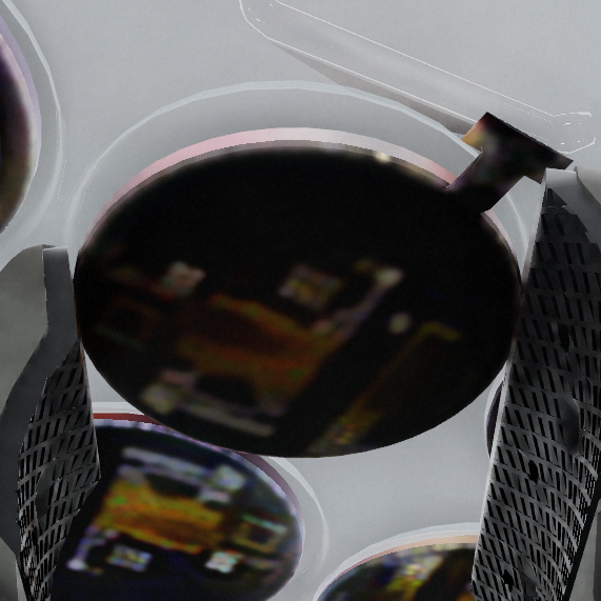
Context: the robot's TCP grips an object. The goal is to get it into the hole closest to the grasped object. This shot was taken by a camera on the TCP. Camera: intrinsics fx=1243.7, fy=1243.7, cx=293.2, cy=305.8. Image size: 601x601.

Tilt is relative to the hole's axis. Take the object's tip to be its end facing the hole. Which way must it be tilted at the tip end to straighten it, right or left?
right
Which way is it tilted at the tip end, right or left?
left
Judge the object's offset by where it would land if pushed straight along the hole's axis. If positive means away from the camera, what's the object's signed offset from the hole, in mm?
+0.7 mm
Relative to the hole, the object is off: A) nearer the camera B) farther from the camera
B
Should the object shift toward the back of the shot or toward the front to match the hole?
Toward the front
